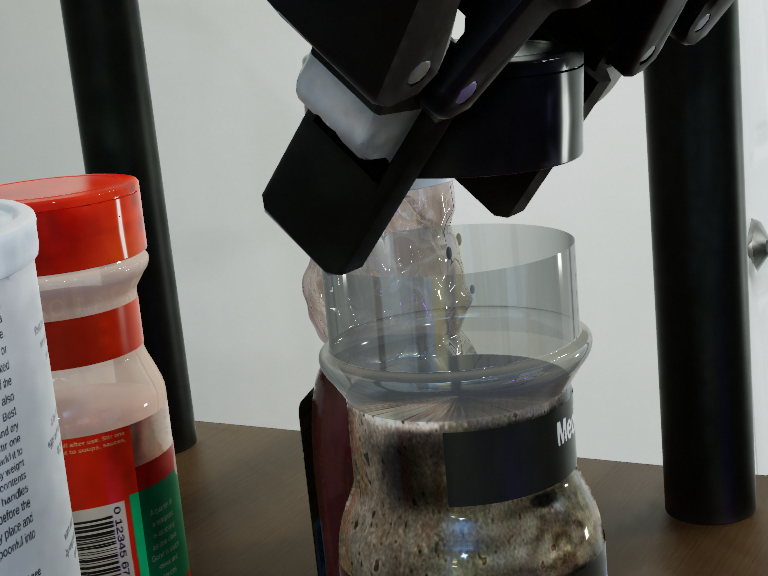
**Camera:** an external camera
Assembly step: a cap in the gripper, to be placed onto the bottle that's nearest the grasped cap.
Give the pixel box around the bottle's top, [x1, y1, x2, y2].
[320, 303, 591, 376]
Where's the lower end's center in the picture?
[444, 153]
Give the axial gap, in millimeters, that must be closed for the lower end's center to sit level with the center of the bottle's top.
34.3 mm
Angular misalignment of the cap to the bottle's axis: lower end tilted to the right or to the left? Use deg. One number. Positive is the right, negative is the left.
-3
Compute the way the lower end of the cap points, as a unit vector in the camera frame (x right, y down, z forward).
[0.03, 0.97, 0.26]
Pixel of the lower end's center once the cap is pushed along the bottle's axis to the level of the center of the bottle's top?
[458, 329]
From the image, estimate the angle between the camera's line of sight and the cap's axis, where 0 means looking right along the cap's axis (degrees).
80 degrees
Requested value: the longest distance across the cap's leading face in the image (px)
277 px
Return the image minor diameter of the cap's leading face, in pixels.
46 px
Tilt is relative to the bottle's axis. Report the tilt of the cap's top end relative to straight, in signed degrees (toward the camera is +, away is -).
+2°
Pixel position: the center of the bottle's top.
[453, 336]
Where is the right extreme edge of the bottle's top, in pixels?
[591, 325]
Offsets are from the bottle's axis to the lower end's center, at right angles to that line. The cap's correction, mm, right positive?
-0.9 mm
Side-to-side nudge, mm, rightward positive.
-0.9 mm
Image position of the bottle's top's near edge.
[456, 375]
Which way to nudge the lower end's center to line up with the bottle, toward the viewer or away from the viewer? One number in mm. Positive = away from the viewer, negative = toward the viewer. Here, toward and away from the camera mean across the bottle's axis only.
-5.3
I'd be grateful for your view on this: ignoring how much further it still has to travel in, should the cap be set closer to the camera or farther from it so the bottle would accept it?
closer
